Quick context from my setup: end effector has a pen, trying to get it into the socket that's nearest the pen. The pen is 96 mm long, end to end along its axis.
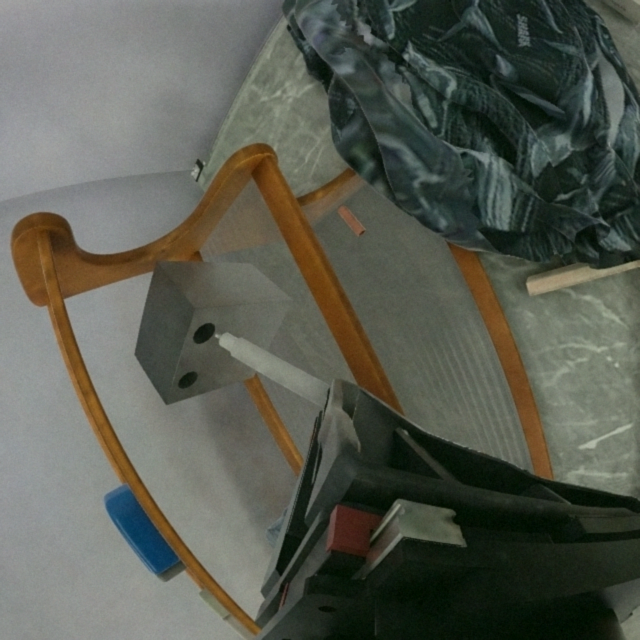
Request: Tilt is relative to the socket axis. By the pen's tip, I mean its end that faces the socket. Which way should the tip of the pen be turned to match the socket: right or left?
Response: Right
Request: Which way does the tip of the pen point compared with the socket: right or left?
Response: Left
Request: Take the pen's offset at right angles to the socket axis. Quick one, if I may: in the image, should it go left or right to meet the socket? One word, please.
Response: left
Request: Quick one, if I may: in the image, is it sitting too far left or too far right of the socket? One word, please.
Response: right
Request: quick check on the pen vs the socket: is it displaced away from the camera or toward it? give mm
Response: toward the camera, 5.8 mm
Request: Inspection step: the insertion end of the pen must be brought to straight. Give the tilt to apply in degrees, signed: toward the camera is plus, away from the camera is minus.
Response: 1.7°
